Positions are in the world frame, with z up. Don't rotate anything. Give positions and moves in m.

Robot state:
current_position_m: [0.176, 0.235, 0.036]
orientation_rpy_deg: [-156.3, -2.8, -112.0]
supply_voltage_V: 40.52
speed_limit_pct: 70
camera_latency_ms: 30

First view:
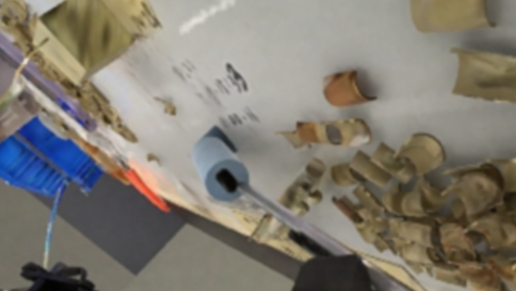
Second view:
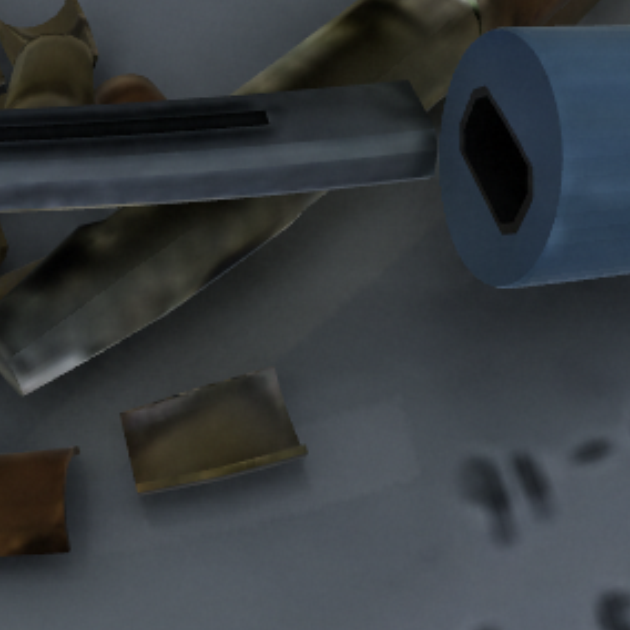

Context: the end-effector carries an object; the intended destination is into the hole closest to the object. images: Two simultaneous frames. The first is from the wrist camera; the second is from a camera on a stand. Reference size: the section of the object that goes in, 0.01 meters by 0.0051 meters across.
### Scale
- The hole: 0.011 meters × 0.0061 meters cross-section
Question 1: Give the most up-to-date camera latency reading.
30 ms
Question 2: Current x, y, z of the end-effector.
[0.176, 0.235, 0.036]
